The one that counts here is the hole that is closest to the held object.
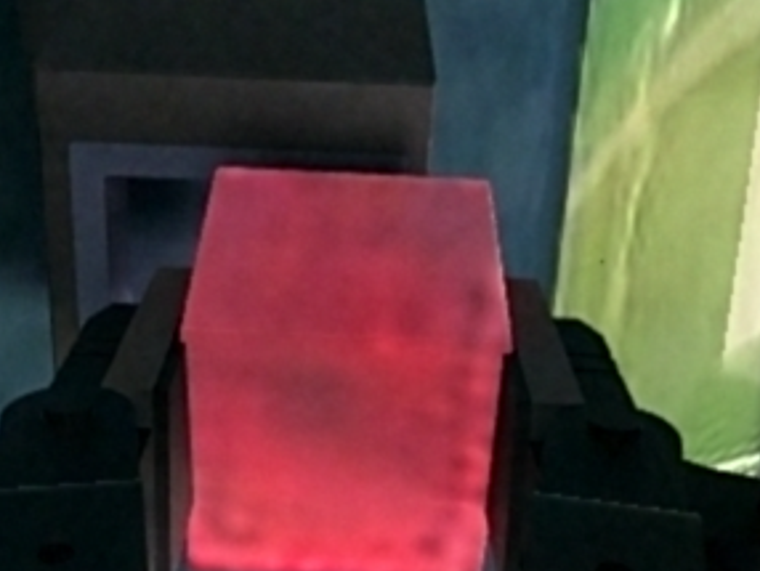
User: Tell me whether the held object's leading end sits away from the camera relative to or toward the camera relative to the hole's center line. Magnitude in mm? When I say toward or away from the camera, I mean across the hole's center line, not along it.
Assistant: Toward, 6.9 mm

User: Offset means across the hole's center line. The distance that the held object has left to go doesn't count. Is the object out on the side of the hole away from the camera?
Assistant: No

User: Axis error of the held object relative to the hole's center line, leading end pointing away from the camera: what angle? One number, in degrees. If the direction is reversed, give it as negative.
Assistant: -5.6

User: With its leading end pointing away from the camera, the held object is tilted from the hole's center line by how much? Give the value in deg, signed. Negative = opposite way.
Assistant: -5.6

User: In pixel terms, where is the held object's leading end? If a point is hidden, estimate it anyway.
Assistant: (347, 289)

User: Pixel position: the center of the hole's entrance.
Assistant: (238, 302)

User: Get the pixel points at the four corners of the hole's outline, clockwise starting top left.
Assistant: (103, 174), (373, 186), (360, 419), (114, 409)

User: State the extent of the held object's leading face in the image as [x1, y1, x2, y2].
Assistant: [216, 165, 489, 400]

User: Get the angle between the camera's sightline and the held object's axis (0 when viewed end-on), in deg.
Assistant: 35.5 deg

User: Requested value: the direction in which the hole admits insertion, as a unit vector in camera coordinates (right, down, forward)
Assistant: [0.01, -0.44, 0.90]

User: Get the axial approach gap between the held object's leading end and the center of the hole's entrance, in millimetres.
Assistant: 5.3 mm

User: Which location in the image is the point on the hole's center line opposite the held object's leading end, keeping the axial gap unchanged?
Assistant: (234, 322)

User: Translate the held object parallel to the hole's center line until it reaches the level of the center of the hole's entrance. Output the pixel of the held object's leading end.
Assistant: (347, 270)

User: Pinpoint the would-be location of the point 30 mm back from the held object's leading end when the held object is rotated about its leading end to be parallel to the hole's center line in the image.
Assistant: (343, 422)
